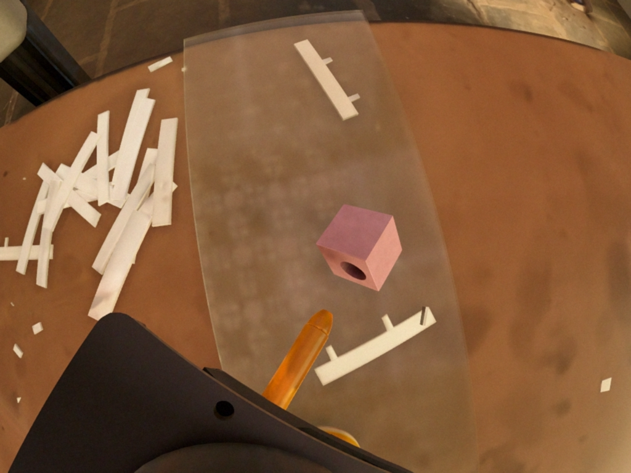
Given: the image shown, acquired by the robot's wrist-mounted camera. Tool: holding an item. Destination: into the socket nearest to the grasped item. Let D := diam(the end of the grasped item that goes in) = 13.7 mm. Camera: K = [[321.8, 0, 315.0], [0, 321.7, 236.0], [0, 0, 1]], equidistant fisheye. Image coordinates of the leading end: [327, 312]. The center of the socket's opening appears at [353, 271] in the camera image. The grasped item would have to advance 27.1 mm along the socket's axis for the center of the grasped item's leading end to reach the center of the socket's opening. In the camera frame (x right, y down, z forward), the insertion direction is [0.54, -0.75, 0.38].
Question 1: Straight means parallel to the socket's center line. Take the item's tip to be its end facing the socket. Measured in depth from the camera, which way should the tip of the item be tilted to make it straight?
Toward the camera
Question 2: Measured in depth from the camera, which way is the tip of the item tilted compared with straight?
Away from the camera
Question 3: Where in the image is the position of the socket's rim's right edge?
[365, 279]
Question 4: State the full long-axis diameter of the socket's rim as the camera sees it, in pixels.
30 px
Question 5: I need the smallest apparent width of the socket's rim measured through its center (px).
11 px
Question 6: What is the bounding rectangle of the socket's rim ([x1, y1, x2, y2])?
[340, 261, 366, 280]
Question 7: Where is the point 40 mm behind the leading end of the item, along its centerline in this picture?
[287, 379]
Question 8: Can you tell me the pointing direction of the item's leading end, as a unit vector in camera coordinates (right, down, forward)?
[0.49, -0.75, 0.45]
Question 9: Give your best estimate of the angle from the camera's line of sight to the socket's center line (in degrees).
69°
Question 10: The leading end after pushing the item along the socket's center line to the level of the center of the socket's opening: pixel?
[353, 271]
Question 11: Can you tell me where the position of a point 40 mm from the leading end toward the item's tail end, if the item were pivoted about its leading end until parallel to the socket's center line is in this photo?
[284, 376]
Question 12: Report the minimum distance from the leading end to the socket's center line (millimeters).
0.4 mm
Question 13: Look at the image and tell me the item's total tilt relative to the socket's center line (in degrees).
5°
